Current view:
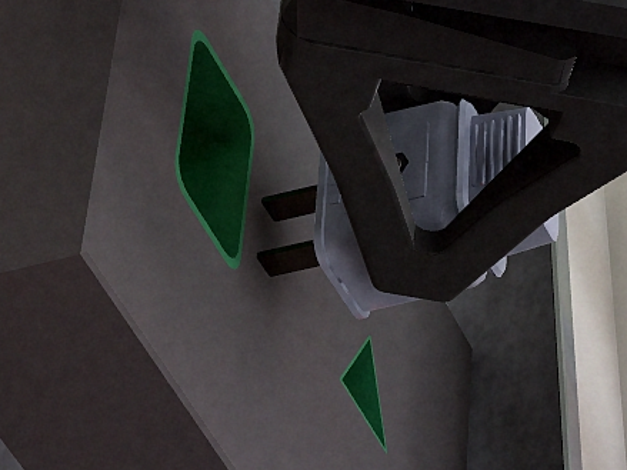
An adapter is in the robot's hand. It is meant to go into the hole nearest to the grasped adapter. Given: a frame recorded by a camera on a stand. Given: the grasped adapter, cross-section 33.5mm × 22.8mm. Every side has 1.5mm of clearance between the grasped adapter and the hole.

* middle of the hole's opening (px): (216, 148)
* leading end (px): (265, 237)
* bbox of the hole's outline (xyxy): [176, 29, 253, 269]
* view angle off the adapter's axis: 69°
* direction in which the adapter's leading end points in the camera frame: [-0.91, 0.22, 0.35]
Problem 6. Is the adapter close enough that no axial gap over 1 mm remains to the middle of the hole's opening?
yes
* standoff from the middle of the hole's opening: 0.7 mm
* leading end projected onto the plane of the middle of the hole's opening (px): (261, 238)
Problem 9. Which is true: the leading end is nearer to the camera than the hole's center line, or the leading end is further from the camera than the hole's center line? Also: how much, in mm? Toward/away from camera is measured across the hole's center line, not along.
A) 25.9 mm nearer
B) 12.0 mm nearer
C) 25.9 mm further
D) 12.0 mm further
D
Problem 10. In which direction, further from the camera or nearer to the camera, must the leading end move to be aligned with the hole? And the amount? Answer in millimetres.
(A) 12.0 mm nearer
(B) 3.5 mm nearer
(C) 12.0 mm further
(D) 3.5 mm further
A
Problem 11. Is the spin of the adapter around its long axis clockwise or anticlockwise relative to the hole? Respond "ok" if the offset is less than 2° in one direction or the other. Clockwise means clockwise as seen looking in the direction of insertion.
anticlockwise
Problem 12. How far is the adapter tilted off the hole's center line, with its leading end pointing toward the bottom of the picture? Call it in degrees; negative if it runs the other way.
0
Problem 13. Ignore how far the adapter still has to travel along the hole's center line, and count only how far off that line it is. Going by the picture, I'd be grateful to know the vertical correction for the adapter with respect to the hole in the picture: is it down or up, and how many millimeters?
Up, 17.8 mm
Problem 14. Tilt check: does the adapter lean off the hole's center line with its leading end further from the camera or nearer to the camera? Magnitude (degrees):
further, 1°
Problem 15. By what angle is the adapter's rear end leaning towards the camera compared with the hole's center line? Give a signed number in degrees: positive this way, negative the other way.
1
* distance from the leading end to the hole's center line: 21.5 mm
